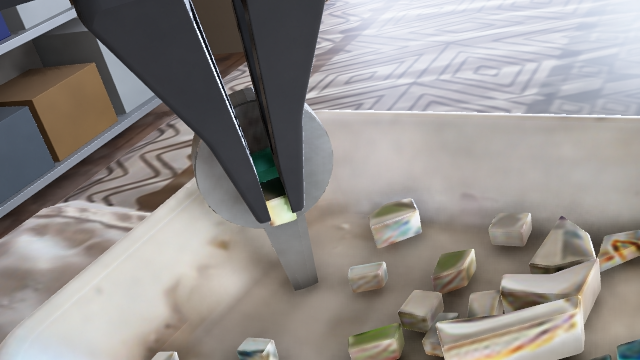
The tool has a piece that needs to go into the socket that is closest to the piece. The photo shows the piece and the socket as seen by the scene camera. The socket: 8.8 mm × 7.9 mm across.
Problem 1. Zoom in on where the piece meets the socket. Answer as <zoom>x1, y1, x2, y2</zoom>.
<zoom>230, 110, 330, 210</zoom>
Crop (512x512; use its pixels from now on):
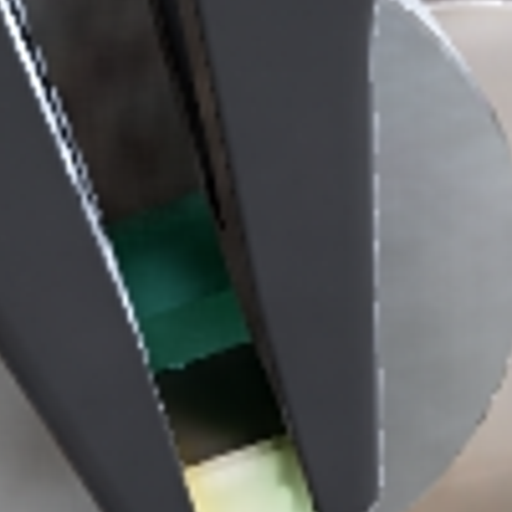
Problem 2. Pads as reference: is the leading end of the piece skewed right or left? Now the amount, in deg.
0 degrees
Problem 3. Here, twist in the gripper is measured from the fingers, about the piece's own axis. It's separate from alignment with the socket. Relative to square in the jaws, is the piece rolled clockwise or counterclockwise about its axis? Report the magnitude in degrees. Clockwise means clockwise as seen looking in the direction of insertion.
1 degree counterclockwise
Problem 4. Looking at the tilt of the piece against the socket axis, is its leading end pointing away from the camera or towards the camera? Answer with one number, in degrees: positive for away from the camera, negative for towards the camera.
-1
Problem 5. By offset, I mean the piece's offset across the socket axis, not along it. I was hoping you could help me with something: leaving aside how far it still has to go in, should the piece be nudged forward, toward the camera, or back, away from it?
forward
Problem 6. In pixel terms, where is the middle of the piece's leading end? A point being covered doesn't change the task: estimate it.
(221,415)
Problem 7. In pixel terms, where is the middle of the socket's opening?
(182,289)
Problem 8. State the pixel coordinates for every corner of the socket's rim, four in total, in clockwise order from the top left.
(91,244), (225,197), (271,334), (139,380)
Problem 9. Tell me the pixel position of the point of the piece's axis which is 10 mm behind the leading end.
(251,497)
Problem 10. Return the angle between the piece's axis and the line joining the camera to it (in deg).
27
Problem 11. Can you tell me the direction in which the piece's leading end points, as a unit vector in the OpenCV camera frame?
[-0.21, -0.41, 0.89]
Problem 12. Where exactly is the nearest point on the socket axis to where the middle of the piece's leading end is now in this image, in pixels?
(207,350)
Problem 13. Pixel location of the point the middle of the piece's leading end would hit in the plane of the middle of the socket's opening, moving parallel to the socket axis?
(196,353)
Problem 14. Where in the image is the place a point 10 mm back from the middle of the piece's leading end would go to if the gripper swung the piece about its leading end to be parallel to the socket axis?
(254,493)
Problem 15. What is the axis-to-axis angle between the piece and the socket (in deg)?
1
